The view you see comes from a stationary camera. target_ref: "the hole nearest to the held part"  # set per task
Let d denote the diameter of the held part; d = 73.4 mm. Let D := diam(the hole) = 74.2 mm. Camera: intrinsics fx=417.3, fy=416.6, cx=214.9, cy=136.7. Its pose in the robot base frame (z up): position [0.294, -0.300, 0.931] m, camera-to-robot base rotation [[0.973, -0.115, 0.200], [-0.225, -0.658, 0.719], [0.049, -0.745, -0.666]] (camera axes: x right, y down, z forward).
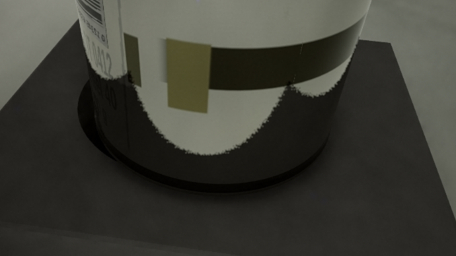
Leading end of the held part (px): (213, 106)
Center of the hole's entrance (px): (193, 97)
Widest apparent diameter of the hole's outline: 227 px
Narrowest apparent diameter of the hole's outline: 137 px
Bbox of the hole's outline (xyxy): [77, 41, 304, 178]
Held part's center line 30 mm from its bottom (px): (220, 19)
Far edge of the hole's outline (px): (196, 42)
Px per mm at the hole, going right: 3.0
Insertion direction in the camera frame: [-0.05, 0.74, 0.67]
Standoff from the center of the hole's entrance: 2 mm
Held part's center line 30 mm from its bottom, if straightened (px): (219, 19)
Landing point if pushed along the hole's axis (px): (213, 110)

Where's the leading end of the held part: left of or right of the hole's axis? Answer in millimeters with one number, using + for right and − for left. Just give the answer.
7

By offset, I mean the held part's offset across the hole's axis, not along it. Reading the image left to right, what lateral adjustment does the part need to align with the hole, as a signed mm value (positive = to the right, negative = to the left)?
-7 mm

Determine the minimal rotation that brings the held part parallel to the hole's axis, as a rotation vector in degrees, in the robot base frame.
[-1, 0, 0]

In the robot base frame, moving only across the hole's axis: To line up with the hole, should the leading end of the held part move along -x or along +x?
-x

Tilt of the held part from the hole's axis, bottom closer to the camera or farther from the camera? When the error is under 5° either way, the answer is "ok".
ok

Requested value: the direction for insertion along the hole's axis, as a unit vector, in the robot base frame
[0.00, 0.00, -1.00]

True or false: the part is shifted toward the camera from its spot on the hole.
True

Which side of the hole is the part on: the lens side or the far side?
the lens side

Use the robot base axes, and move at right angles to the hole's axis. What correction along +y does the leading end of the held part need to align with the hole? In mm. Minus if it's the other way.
8
